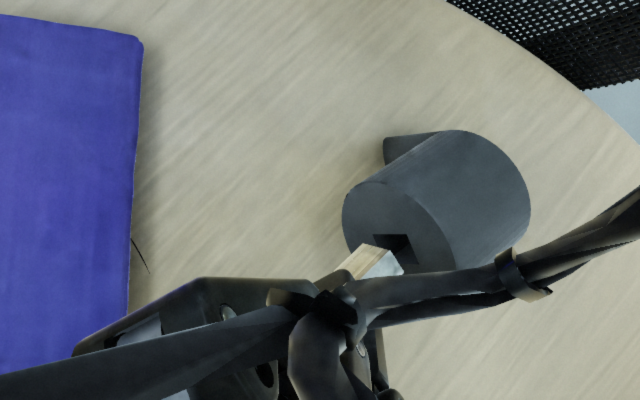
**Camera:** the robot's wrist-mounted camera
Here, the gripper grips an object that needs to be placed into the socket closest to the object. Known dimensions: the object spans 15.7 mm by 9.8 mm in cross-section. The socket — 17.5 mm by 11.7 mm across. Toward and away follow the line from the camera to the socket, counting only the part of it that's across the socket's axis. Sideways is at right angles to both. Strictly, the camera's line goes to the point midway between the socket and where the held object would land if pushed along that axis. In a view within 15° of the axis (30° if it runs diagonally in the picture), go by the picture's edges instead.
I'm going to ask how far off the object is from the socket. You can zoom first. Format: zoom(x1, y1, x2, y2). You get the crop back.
zoom(330, 190, 460, 320)
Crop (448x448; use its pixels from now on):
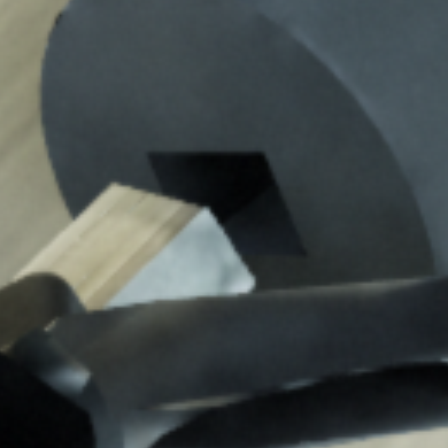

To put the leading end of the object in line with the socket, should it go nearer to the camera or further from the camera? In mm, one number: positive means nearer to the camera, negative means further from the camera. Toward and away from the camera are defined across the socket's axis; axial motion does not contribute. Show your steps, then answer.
Leading end at (185, 230), socket at (224, 203)
Gap along the axis ≈ 8.3 mm
Pushed straight in, it lands at (239, 188)
Its miss has a component of 20.4 px nearer to the camera
Scale that way ≈ 6.04 px/mm
Offset = 20.4 / 6.04 = 3.4 mm
Answer: -3.4

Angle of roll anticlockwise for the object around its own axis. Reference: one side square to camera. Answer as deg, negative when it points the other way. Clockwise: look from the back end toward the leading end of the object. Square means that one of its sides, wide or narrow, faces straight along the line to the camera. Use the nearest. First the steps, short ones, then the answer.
Across its leading end, its midline runs from (161, 192) to (208, 267)
Square to the camera, that would run from (149, 194) to (221, 266)
So it's rolled about 32° clockwise
Answer: -32

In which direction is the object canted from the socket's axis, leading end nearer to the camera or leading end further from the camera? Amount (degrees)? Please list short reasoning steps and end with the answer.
If it were straight, the object would be seen about 54° from end-on
It's seen about 68° from end-on
Its back end leans 68 - 54 = 14° further from the camera, so its leading end points nearer to the camera
Answer: Nearer, 14°

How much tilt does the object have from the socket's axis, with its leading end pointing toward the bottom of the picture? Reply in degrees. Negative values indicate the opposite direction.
-7

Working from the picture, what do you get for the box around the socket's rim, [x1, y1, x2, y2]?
[145, 152, 307, 256]

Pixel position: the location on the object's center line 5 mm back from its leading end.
(151, 263)

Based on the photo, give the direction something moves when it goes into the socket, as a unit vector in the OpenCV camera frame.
[0.70, -0.45, 0.56]

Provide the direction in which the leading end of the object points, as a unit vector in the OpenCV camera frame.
[0.70, -0.62, 0.36]

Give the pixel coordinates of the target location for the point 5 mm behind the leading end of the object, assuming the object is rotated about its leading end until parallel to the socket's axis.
(151, 255)
